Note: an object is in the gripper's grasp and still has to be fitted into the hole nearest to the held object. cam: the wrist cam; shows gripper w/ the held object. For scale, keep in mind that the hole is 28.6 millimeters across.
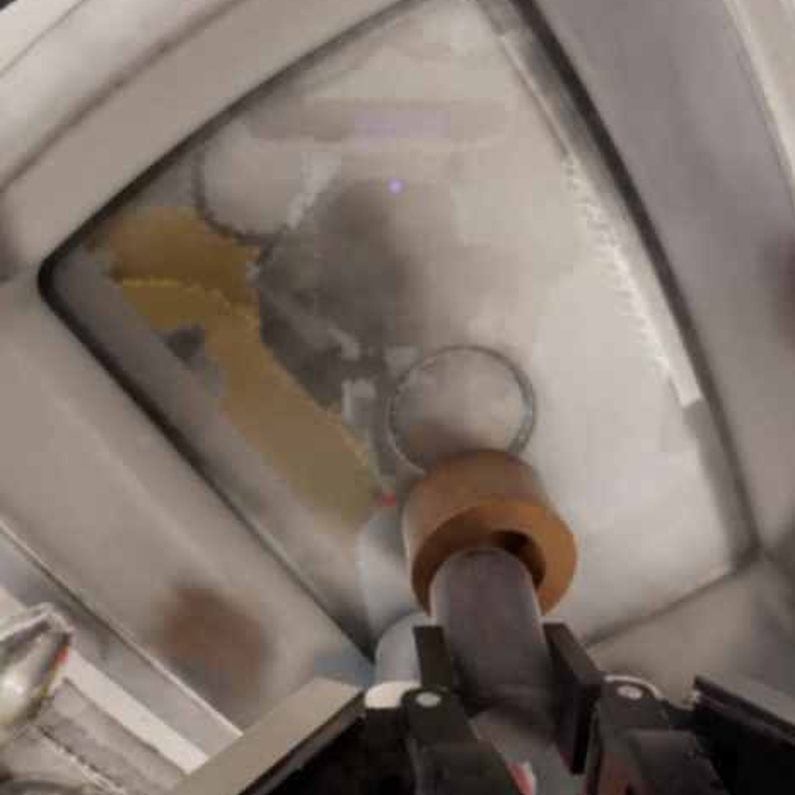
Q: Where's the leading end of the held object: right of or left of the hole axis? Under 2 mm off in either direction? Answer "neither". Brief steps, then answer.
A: Leading end at [479, 580], hole at [496, 572]
Gap along the axis ≈ 1.9 mm
Pushed straight in, it lands at [478, 576]
Its miss has a component of 18.0 px left
Scale that way ≈ 3.6 px/mm
Offset = 18.0 / 3.6 = 5.0 mm
So: left
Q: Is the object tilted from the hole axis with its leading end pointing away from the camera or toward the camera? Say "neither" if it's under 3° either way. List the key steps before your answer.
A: If it were straight, the object would be seen about 40° from end-on
It's seen about 40° from end-on
Its back end leans 40 - 40 = 0°
So: neither
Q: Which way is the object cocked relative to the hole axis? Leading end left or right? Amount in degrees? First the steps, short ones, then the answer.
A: Leading end at [479, 580]
50 mm back along its center line: [503, 722]
If it were straight, that would be at [517, 719]
The difference has a component of 14.2 px left
At about 4.49 px/mm, that's 14.2 / 4.49 = 3.2 mm
Its back end leans asin(3.2 / 50) = 4° that way, so its leading end points right
So: right, 4°
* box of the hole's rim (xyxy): [445, 530, 545, 612]
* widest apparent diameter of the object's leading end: 90 px
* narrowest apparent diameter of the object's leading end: 69 px
